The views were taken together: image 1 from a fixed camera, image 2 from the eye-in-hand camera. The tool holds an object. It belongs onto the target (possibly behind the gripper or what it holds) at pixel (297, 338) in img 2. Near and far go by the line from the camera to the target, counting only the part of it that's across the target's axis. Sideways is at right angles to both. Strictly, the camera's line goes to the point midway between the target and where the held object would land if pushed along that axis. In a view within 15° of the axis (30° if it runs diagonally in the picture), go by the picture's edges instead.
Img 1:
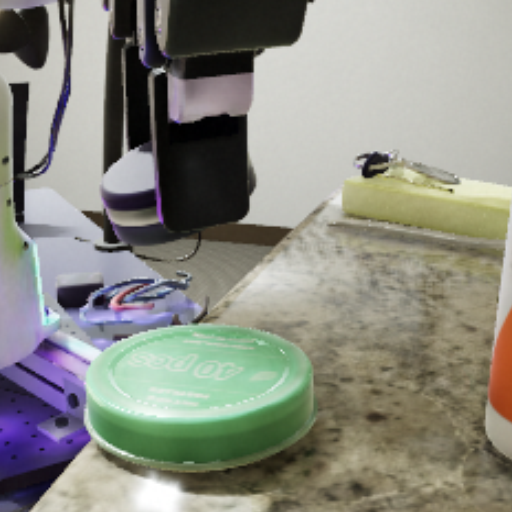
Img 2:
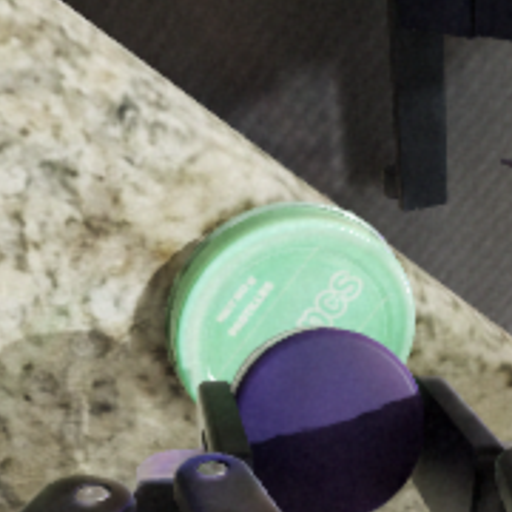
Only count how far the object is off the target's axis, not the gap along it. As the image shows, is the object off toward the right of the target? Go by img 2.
No

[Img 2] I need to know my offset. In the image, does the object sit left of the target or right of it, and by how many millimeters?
Left of it, 6 mm

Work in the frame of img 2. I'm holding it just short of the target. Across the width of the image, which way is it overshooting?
To the left.

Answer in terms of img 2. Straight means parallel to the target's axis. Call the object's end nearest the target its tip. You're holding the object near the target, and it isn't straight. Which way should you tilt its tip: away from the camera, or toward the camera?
toward

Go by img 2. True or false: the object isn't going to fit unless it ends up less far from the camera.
False
